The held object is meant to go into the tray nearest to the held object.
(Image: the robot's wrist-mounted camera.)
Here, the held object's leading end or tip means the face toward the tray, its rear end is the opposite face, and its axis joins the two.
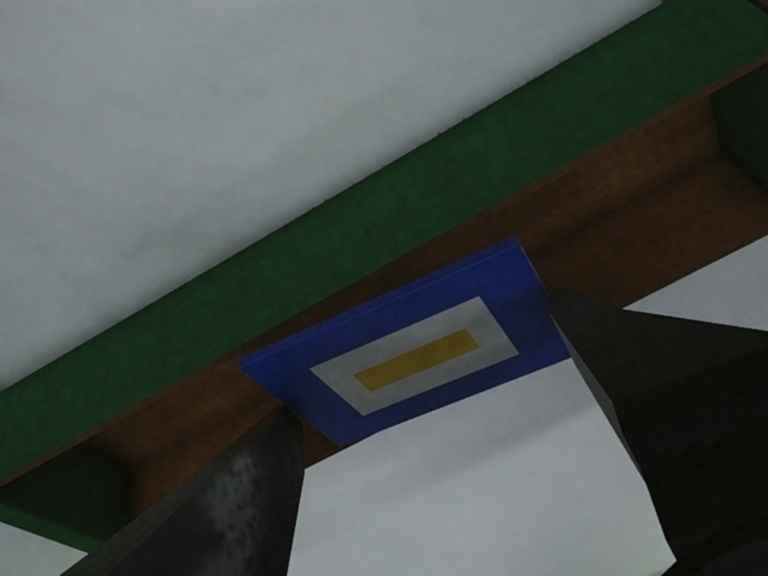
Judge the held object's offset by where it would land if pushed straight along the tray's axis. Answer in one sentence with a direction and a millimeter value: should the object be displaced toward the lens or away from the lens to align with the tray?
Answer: It should be displaced 9.1 mm away from the lens.
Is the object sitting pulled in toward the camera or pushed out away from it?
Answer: Pulled in toward the camera, 9.1 mm.
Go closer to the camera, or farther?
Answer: Farther.
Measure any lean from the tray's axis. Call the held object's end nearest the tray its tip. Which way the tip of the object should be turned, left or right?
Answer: It should be turned to the left.
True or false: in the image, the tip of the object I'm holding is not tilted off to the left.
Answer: True
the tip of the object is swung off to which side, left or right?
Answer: right
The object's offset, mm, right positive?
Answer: 7.2 mm
